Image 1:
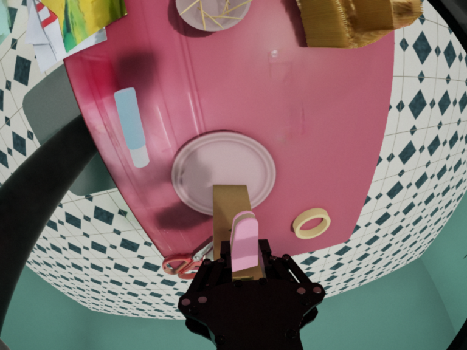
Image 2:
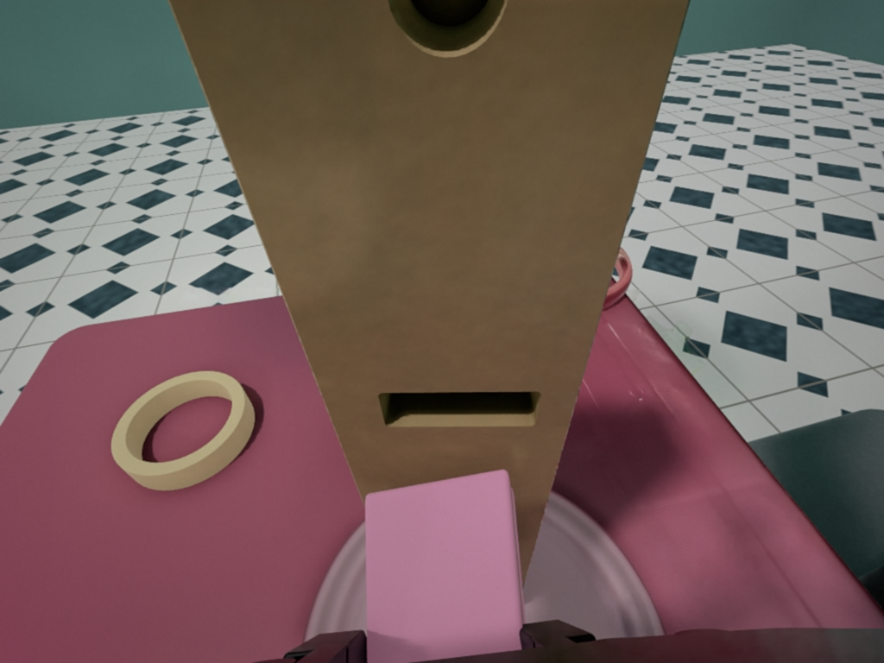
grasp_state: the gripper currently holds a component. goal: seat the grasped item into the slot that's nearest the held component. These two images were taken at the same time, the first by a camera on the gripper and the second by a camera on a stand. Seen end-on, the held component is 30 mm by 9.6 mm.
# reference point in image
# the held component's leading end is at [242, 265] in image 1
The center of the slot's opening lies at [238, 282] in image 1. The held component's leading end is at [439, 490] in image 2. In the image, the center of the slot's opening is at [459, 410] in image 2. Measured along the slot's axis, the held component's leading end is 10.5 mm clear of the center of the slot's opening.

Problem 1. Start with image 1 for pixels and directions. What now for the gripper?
Swing the component's back end 3° right and 3° away from the camera, pivoting on its leading end. Twist it 11° clockwise, as seen from its back end. Shift the component 15 mm toward the camera. Then push it straight in.
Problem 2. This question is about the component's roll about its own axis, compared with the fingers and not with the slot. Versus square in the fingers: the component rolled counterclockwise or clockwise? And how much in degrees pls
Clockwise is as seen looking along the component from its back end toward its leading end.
13° counterclockwise
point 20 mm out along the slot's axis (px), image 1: [240, 273]
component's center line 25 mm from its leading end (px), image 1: [243, 253]
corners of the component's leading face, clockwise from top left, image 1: [226, 265], [254, 257], [257, 265], [229, 273]
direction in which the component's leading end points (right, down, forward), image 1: [-0.01, 0.78, 0.62]
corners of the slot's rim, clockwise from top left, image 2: [377, 392], [541, 391], [535, 426], [385, 426]
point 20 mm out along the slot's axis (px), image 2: [459, 505]
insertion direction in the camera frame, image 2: [0.02, -0.69, 0.72]
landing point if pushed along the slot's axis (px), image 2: [441, 446]
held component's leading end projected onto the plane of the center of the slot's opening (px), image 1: [241, 270]
